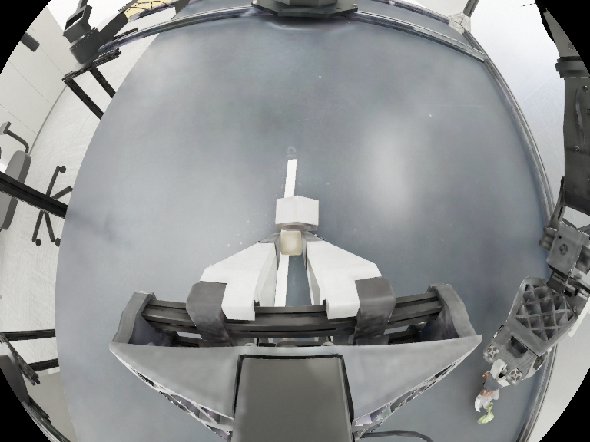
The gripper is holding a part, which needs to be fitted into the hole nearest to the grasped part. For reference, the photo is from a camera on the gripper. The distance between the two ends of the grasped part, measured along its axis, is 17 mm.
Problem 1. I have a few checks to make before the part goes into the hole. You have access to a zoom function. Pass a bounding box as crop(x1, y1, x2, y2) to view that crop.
crop(220, 200, 320, 300)
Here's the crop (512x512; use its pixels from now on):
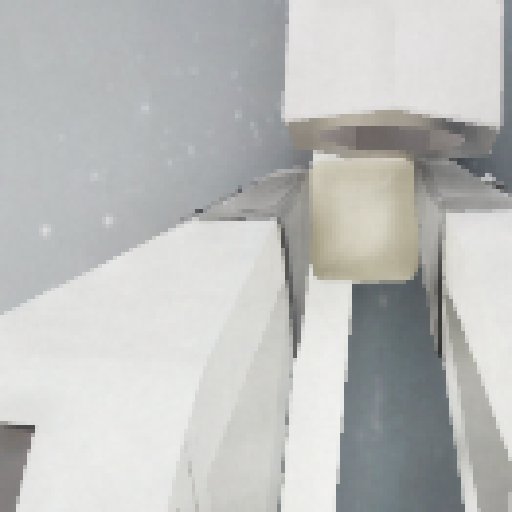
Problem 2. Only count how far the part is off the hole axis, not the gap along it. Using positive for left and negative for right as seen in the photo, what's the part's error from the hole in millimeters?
+4.1 mm
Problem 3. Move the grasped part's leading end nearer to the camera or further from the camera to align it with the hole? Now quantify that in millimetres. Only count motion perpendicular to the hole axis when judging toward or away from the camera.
Can't tell exactly from this view: somewhere between 10.0 mm nearer and 1.0 mm further. A closer look or another angle would help.
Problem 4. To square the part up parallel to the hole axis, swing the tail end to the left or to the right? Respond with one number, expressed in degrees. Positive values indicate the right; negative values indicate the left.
-4
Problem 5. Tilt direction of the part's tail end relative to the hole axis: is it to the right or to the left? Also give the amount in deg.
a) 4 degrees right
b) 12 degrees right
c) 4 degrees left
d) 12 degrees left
a
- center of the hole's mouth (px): (391, 139)
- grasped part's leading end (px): (362, 161)
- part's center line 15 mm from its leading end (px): (364, 264)
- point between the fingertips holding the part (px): (362, 184)
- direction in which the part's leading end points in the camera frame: [-0.03, -0.97, 0.25]
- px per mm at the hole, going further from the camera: 1.7
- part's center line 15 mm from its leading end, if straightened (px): (358, 264)
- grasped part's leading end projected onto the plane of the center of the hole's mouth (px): (362, 150)
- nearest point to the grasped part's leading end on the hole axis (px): (391, 150)
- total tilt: 4 degrees
